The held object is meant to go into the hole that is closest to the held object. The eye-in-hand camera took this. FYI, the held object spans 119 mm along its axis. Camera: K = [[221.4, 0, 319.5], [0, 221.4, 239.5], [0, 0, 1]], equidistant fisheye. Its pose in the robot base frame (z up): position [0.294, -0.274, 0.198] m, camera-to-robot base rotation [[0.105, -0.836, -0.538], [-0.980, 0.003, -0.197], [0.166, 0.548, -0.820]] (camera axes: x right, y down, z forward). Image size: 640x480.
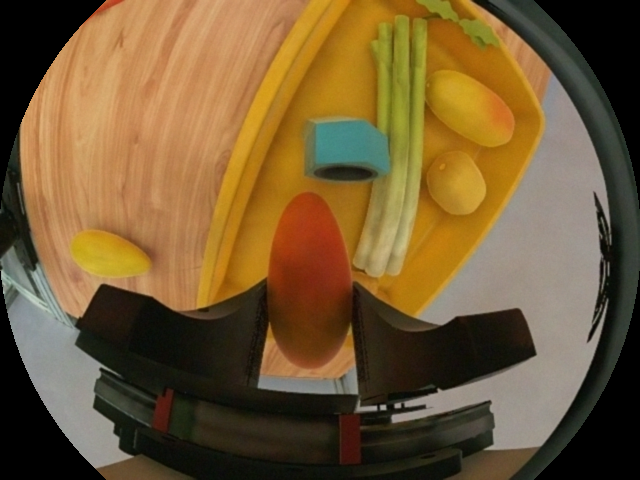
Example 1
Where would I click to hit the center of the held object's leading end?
(307, 192)
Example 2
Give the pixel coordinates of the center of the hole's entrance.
(346, 174)
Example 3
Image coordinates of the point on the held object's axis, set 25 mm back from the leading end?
(307, 230)
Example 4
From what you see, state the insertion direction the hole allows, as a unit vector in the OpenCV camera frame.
[0.00, -1.00, -0.03]
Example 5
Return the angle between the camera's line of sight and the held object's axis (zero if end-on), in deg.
76°
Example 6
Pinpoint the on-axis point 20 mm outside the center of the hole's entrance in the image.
(346, 203)
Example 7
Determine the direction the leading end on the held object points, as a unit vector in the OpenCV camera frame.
[-0.01, -1.00, 0.03]
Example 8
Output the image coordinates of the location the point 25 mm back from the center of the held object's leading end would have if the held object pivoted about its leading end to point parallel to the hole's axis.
(307, 230)
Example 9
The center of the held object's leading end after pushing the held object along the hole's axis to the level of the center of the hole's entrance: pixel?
(308, 172)
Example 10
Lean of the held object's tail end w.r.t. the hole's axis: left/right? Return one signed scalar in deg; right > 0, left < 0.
+1
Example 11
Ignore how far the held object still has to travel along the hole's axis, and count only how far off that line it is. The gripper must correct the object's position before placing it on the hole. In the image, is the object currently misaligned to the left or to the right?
To the left
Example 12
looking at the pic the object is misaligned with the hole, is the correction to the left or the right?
to the right
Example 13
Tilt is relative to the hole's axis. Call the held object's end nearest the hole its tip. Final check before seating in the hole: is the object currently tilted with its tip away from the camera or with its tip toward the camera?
It is tilted with its tip 3° away from the camera.
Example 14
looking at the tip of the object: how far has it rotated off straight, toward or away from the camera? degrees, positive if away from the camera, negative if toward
+3°
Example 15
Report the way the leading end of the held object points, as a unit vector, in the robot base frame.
[0.82, 0.00, -0.57]
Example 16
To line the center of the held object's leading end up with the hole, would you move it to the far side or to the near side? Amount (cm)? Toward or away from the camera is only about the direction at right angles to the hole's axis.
Can't tell exactly from this view: somewhere between 0.20 cm to the far side and 1.30 cm to the far side. A closer look or another angle would help.
